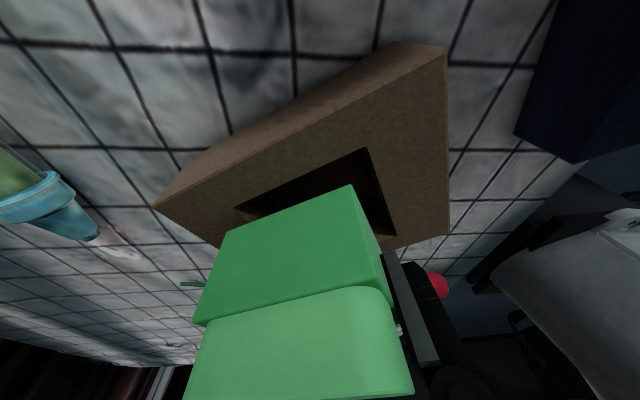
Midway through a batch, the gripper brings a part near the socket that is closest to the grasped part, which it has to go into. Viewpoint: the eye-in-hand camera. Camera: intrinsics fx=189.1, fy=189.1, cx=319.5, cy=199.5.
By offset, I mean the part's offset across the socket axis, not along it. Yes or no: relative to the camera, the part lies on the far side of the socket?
Yes

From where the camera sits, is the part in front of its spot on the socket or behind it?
behind

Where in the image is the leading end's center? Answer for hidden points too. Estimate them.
(314, 246)

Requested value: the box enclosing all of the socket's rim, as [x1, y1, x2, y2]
[232, 145, 397, 267]

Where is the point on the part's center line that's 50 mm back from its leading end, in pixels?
(318, 372)

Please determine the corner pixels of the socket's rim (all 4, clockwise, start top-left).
(232, 207), (366, 145), (397, 236), (302, 267)

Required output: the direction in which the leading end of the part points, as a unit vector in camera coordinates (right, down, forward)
[-0.05, -0.67, 0.74]

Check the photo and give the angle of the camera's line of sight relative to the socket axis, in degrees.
49°

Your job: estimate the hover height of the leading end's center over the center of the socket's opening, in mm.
9.0 mm

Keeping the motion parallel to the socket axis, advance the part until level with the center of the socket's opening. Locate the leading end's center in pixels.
(313, 232)

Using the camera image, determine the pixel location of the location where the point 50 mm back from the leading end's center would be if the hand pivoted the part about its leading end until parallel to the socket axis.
(322, 372)
